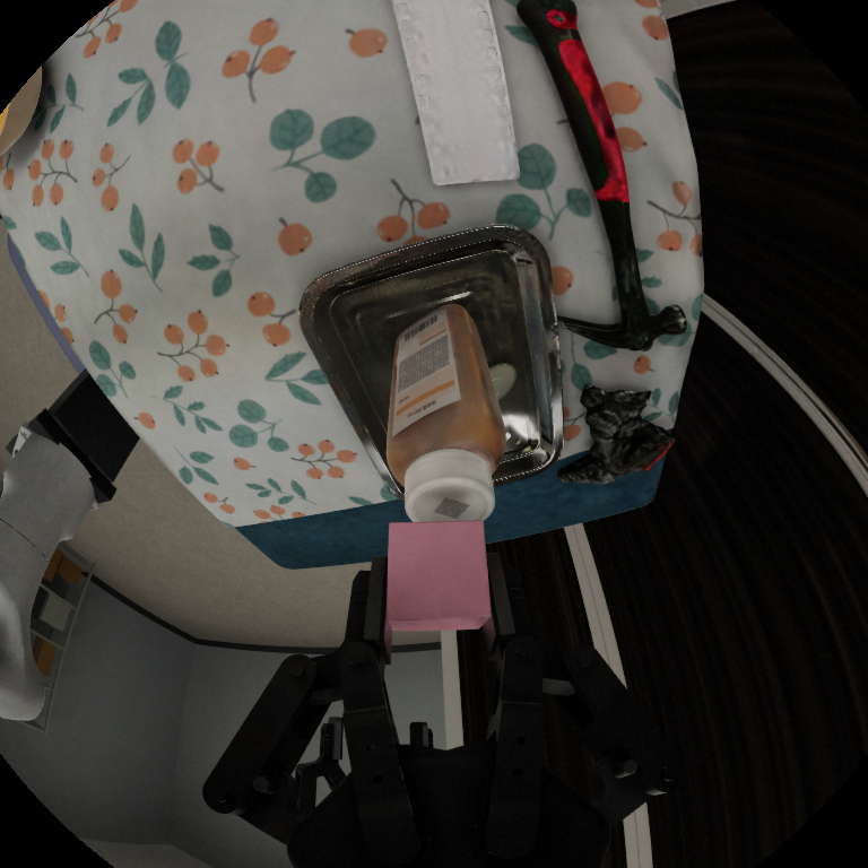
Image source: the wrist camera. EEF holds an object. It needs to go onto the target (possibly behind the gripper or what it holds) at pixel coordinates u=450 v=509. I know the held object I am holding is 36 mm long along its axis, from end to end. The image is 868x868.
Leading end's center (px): [434, 537]
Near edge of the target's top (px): [449, 479]
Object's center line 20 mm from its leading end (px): [436, 584]
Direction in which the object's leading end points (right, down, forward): [-0.02, -0.80, 0.61]
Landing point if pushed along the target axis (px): [433, 501]
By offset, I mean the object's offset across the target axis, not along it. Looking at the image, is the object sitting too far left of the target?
Yes
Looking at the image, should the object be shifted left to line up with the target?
No
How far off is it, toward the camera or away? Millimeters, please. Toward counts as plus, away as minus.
+6.7 mm
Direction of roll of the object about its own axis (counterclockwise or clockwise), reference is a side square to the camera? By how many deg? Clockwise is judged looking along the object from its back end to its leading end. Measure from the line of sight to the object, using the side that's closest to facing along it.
Clockwise, 1°
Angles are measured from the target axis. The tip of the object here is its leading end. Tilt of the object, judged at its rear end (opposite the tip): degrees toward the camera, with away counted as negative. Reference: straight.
-10°
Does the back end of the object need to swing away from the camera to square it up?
No
